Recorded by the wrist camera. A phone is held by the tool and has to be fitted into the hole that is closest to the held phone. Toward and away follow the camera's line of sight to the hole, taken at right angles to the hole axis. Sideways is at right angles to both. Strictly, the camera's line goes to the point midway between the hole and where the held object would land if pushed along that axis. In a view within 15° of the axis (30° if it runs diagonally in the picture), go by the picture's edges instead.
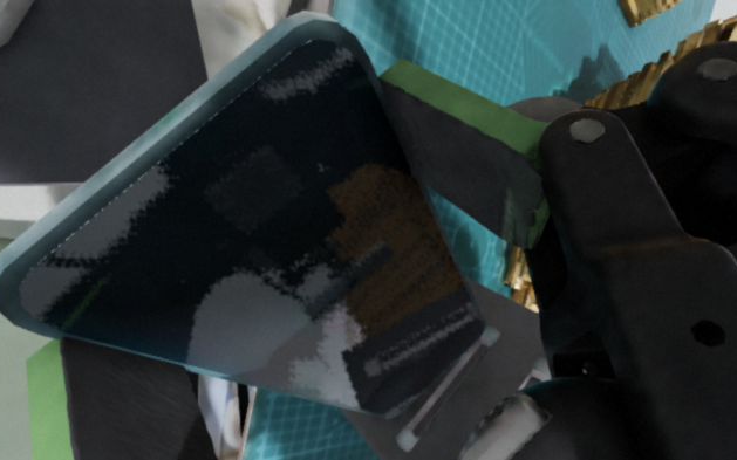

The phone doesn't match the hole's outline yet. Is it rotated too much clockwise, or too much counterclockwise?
It's rotated too much clockwise.
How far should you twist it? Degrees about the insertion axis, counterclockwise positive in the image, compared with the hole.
+11
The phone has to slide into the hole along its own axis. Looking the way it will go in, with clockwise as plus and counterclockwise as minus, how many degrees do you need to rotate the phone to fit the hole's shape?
-11°
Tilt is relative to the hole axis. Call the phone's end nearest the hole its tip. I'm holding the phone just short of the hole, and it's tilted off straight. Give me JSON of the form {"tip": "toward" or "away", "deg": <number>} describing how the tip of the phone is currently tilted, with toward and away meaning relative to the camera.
{"tip": "away", "deg": 4}
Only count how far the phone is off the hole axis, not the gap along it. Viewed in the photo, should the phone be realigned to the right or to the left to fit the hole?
Right
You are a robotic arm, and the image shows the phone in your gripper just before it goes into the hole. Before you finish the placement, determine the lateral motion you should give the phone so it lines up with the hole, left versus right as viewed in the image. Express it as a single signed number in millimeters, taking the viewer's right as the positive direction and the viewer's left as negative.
+4 mm
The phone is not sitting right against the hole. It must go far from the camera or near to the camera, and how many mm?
Near to the camera, by 3 mm.
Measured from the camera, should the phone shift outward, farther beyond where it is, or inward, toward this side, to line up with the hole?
Inward
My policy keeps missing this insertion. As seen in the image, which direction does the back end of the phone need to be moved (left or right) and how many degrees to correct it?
Right, 8 degrees
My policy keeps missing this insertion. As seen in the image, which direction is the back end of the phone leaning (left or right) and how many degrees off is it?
Left, 8 degrees
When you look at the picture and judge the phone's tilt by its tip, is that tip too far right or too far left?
The tip is too far right.
